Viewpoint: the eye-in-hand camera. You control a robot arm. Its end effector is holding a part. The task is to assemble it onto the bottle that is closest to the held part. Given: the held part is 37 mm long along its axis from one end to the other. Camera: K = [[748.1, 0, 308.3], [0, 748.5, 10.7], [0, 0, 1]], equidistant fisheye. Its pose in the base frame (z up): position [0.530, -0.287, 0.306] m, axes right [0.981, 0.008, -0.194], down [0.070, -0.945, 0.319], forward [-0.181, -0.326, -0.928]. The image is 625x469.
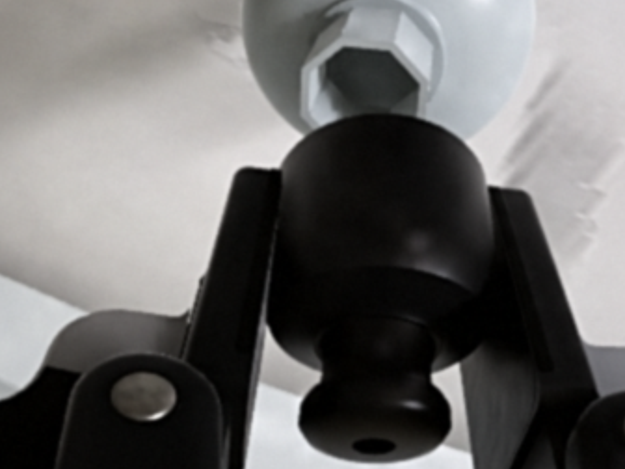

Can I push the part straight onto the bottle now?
Not yet. Tilt the part's rear end 9° left and 13° closer to the camera, pivoting on its leading end. Shift the part 6 mm left and 1 mm farther from the camera. Then slide it straight on.
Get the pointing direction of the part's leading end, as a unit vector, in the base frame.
[-0.11, 0.25, -0.96]
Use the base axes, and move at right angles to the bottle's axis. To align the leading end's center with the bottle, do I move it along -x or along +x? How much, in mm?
-x, 6 mm
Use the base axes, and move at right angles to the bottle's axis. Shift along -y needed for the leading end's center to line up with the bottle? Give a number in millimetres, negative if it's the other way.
0
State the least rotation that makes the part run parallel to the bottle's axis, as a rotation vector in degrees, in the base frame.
[-14, -6, 0]
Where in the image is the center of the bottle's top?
(363, 99)
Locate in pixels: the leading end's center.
(380, 187)
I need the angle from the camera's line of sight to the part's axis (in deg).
47°
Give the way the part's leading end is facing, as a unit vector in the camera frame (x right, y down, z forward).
[0.08, -0.55, 0.83]
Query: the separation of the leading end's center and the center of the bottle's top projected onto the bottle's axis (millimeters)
27 mm
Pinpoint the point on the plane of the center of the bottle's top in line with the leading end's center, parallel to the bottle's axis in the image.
(398, 99)
